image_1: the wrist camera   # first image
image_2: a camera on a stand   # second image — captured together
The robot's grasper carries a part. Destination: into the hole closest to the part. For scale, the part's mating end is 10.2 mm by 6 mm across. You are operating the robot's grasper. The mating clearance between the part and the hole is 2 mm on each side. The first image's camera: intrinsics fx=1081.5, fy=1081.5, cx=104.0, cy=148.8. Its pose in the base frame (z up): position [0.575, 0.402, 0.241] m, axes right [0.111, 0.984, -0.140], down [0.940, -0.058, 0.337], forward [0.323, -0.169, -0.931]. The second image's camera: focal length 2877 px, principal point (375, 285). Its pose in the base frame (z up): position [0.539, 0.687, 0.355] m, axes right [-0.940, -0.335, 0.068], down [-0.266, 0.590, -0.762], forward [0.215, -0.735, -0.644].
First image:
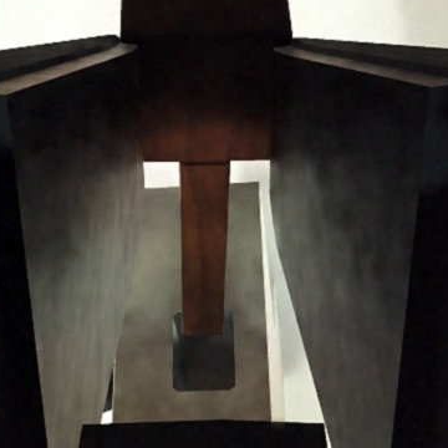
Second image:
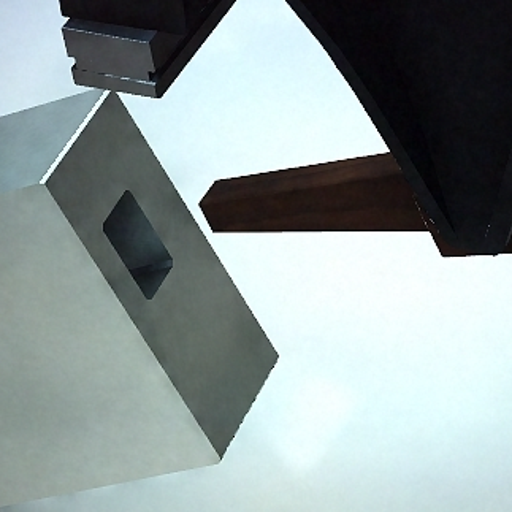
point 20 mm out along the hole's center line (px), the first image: (190, 287)
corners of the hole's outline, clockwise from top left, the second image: (127, 187), (174, 262), (149, 303), (100, 227)
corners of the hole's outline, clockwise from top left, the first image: (173, 312), (232, 310), (235, 389), (172, 391)
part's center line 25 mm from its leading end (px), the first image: (203, 211)
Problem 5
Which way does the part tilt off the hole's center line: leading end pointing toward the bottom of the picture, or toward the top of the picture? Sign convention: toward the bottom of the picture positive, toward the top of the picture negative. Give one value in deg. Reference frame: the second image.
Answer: -7.9
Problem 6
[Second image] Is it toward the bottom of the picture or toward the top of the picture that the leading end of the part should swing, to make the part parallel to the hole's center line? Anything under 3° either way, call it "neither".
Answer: down
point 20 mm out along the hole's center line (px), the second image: (248, 217)
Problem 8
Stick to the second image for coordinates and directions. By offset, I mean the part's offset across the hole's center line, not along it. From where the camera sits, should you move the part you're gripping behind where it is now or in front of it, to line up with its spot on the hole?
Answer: Behind
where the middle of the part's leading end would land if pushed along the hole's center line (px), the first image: (212, 371)
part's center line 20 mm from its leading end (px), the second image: (328, 197)
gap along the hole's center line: 17 mm
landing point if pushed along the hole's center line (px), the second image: (121, 230)
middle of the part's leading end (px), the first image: (202, 321)
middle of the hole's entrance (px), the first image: (203, 350)
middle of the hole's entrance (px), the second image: (138, 245)
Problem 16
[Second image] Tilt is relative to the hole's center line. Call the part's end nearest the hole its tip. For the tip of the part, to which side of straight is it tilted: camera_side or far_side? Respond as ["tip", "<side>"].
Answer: ["tip", "far_side"]
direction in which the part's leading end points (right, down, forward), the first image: [0.06, 0.69, 0.72]
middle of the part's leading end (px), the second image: (212, 206)
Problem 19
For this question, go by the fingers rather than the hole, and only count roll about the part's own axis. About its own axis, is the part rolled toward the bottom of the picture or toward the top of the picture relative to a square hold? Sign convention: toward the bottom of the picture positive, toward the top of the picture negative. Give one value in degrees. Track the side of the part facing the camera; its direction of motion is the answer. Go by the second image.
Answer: +0.4
